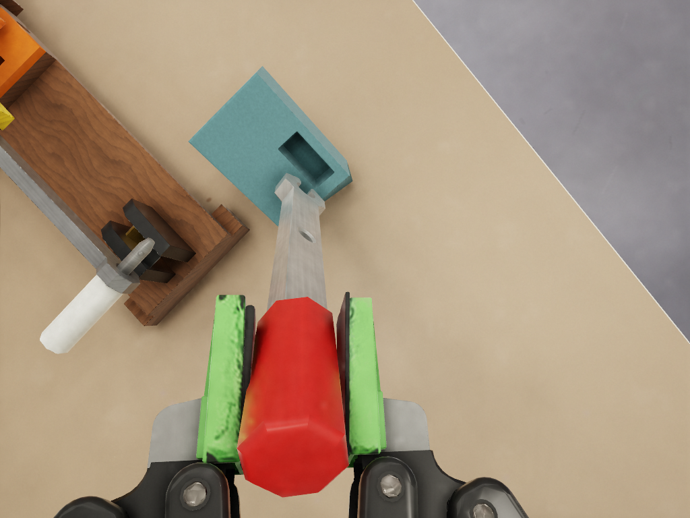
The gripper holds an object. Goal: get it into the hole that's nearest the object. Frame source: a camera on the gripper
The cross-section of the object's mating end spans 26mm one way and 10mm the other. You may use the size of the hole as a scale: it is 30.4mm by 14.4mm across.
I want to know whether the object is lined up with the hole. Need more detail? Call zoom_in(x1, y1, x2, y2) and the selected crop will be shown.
zoom_in(200, 130, 400, 330)
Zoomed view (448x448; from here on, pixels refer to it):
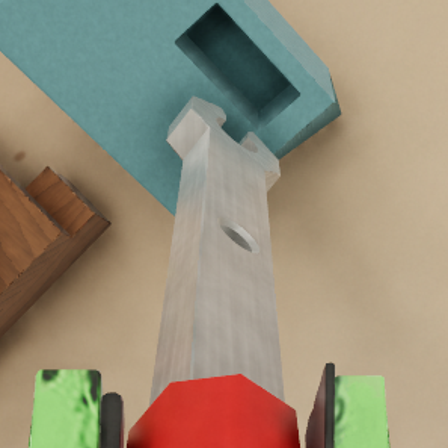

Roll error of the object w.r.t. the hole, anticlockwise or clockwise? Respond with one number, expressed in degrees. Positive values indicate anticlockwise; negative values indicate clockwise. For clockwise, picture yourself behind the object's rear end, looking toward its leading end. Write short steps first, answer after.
Across its leading end, its midline runs from (202, 118) to (246, 151)
Matched to the hole, that would run from (205, 115) to (243, 154)
So it's rolled about 9° anticlockwise
Answer: +9

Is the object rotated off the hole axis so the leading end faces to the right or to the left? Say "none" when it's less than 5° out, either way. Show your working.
Leading end at (224, 135)
50 mm back along its center line: (223, 206)
If it were straight, that would be at (217, 220)
The difference has a component of 4.8 px to the right
At about 4.91 px/mm, that's 4.8 / 4.91 = 1.0 mm
Its rear end leans asin(1.0 / 50) = 1° that way, so its leading end points to the left
Answer: none

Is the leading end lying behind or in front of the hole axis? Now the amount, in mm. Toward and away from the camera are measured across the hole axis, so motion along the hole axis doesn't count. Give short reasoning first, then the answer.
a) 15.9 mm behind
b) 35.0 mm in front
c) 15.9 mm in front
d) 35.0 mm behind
Leading end at (224, 135), hole at (238, 68)
Gap along the axis ≈ 3.8 mm
Pushed straight in, it lands at (225, 129)
Its miss has a component of 61.9 px away from the viewer
Scale that way ≈ 3.89 px/mm
Offset = 61.9 / 3.89 = 15.9 mm
Answer: a

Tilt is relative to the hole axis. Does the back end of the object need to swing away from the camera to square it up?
Yes

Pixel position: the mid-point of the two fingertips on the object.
(221, 411)

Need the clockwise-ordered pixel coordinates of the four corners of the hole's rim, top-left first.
(173, 42), (216, 1), (301, 94), (259, 131)

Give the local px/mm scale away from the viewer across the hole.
4.0

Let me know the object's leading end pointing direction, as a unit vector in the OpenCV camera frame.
[-0.08, -0.43, 0.90]

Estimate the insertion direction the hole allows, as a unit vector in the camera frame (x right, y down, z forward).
[-0.05, -0.48, 0.87]

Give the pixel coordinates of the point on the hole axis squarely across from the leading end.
(238, 73)
